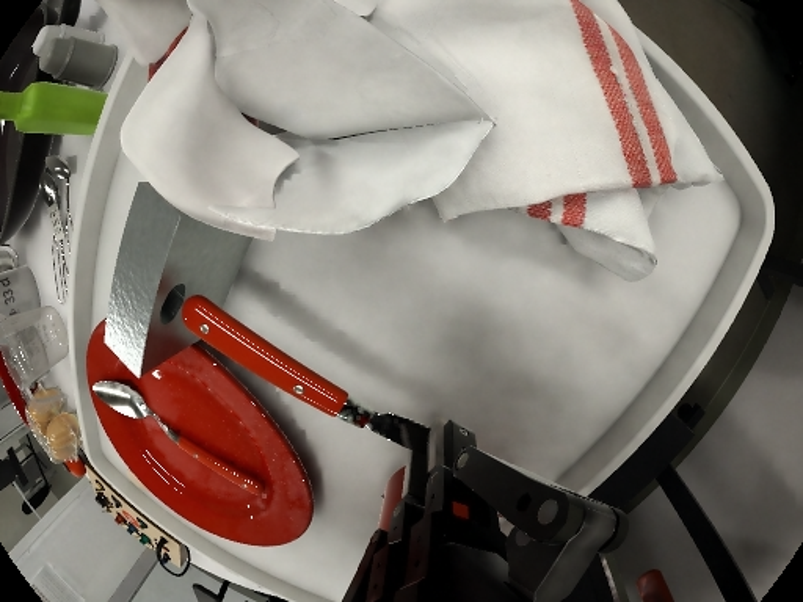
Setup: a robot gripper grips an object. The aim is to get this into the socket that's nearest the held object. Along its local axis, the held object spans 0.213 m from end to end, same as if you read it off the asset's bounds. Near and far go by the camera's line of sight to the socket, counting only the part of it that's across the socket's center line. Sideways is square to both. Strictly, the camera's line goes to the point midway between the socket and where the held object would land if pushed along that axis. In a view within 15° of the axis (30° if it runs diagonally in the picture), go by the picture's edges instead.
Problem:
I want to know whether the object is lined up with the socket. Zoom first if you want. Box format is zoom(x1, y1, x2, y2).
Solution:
zoom(130, 240, 300, 410)
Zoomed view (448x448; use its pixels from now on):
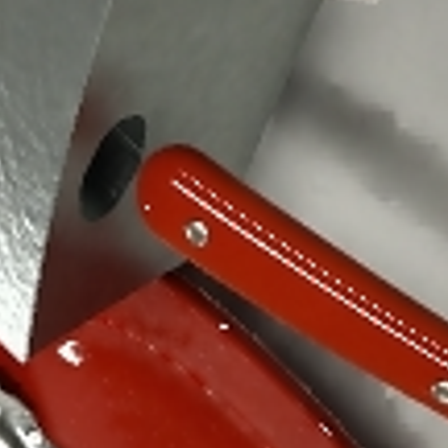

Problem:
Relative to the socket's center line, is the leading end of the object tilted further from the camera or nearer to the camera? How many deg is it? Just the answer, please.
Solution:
Nearer, 4.0 degrees

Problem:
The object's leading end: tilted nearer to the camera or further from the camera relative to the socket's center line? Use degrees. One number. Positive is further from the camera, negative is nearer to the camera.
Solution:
-4.0

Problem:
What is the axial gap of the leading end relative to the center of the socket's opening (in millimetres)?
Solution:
5.3 mm

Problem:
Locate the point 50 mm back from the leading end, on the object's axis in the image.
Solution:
[369, 324]

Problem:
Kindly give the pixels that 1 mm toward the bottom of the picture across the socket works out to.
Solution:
5.4

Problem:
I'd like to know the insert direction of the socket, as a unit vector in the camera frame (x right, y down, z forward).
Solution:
[-0.83, -0.55, -0.08]

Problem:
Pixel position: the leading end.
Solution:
[143, 168]

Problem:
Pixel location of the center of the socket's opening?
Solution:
[112, 169]

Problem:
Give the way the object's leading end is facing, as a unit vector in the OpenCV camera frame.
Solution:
[-0.83, -0.53, -0.16]

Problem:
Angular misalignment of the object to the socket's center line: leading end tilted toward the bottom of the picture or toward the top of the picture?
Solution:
Down

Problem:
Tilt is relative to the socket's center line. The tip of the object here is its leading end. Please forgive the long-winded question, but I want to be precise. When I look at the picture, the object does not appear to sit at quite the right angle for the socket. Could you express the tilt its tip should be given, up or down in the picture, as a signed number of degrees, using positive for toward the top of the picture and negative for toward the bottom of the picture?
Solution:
+3.2°

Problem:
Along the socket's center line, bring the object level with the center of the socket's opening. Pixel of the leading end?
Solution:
[124, 152]

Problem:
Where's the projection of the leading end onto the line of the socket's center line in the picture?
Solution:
[131, 186]

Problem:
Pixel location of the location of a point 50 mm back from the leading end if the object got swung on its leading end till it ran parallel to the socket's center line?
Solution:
[358, 335]

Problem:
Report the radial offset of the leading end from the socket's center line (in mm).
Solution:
3.8 mm
